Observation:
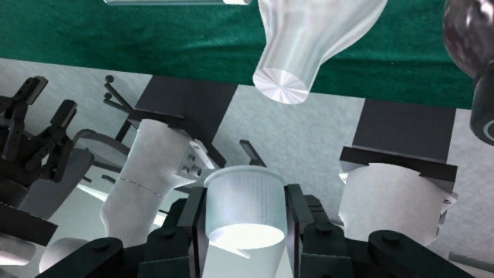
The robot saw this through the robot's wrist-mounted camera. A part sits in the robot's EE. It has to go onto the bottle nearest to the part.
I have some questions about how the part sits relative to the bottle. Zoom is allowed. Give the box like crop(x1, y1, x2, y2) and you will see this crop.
crop(120, 10, 380, 270)
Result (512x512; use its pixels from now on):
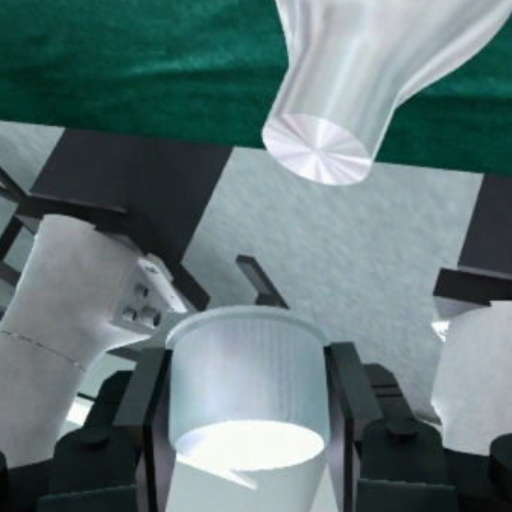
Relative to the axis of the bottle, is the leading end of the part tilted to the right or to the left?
left
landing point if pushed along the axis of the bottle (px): [319, 169]
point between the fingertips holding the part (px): [249, 398]
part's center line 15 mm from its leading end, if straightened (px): [221, 411]
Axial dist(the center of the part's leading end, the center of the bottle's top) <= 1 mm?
no
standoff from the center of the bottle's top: 45.7 mm
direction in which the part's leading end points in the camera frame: [-0.01, -0.83, 0.56]
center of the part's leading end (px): [248, 345]
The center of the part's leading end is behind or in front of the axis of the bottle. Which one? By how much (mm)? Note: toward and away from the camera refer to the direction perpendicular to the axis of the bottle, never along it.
6.9 mm behind
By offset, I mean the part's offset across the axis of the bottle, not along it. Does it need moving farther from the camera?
No.
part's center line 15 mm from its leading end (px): [249, 413]
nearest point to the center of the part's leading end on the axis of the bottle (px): [241, 333]
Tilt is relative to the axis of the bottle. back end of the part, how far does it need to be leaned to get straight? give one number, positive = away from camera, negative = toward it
+14°
